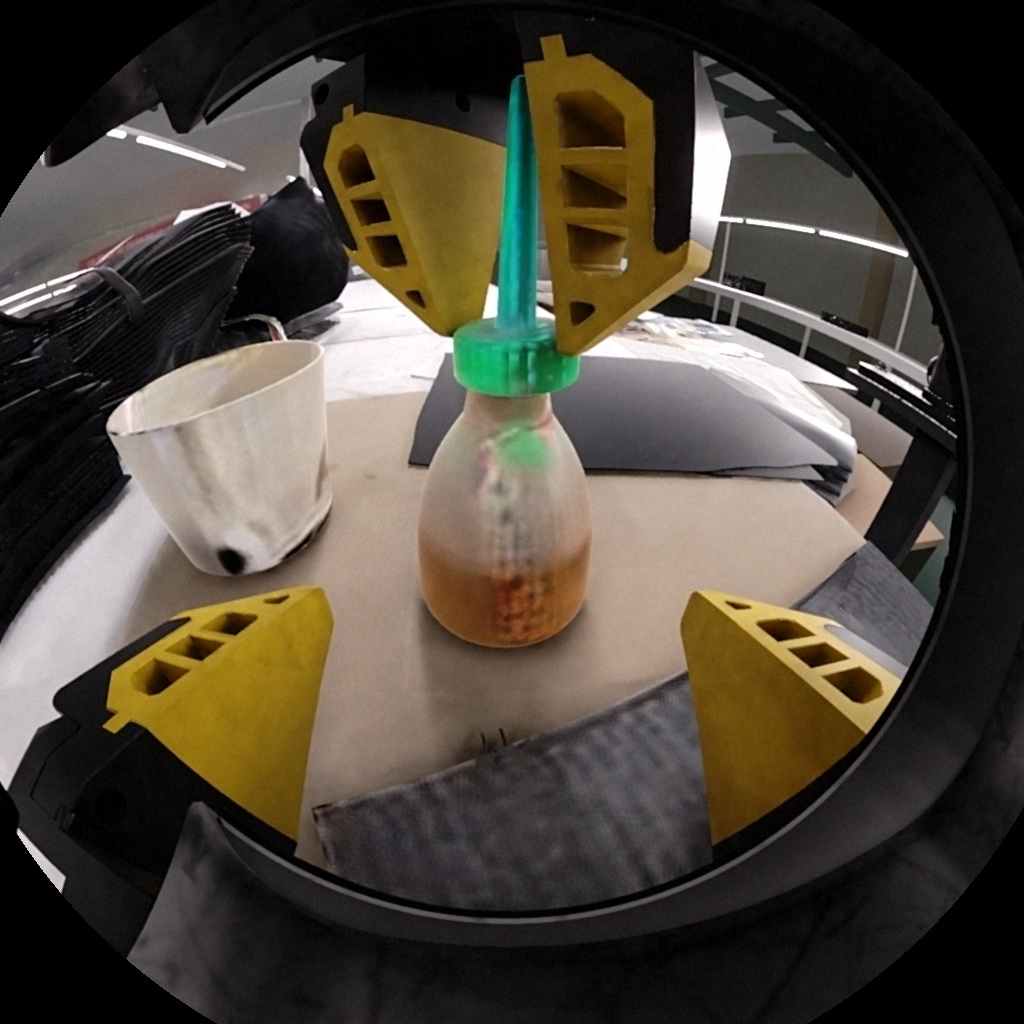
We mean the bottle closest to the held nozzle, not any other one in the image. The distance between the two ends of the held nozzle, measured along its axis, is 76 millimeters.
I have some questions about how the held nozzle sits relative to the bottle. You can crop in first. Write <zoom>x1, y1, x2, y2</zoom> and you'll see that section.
<zoom>260, 0, 820, 560</zoom>
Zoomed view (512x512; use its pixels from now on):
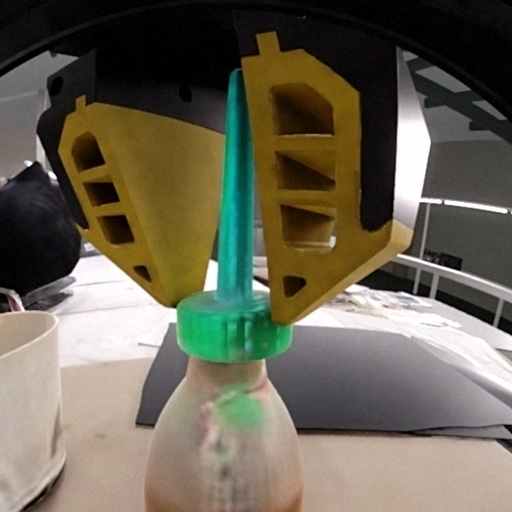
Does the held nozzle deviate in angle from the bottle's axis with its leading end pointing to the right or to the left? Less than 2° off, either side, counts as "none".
right
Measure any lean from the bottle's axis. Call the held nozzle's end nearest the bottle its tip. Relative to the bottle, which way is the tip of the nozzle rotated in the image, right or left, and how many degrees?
Right, 3 degrees
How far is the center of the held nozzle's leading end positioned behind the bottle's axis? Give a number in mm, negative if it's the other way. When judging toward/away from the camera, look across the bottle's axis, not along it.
-14.7
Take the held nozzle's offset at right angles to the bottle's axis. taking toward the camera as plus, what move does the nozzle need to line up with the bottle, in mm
-14.7 mm
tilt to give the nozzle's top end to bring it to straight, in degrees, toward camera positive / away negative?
-3°
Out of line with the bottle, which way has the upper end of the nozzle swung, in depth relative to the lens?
Toward the lens
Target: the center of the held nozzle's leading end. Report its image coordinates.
[234, 341]
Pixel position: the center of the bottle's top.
[227, 352]
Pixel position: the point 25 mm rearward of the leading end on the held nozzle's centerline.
[233, 254]
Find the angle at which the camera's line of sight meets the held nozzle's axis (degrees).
69
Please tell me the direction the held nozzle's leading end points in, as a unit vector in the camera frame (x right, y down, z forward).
[0.02, 0.76, 0.65]
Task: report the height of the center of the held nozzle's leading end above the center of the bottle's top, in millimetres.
8.6
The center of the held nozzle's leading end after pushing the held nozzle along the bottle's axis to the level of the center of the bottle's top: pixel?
[233, 368]
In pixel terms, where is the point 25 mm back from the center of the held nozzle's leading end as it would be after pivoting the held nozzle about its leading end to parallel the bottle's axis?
[238, 254]
